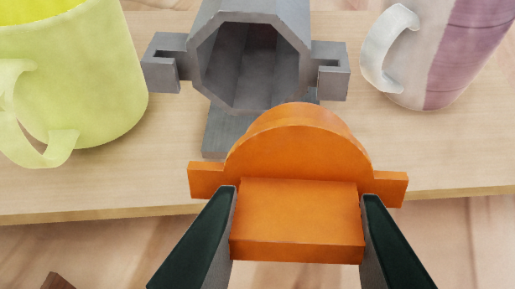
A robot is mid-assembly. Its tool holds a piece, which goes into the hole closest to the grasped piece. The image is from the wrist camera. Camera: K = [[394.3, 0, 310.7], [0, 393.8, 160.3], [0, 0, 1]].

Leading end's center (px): (299, 147)
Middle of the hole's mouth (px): (249, 69)
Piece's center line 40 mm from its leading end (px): (297, 235)
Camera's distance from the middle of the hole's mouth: 16.4 cm

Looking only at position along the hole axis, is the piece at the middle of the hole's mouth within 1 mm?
No
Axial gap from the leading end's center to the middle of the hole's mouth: 39 mm
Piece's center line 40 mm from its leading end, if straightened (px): (298, 248)
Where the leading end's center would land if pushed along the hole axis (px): (299, 82)

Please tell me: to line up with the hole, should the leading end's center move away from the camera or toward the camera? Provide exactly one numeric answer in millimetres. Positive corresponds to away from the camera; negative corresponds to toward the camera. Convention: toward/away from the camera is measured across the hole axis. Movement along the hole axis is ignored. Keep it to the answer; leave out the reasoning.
-4

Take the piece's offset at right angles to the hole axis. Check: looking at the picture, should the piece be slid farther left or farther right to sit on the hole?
Farther left

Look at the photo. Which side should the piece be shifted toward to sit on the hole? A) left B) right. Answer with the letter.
A

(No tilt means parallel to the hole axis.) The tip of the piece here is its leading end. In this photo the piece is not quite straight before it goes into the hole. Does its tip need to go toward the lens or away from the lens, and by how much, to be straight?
Toward the lens, 8.2°

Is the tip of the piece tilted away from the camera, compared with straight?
Yes

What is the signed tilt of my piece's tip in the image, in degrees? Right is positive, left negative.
1.5°

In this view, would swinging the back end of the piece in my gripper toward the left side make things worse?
Yes
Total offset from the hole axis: 21 mm
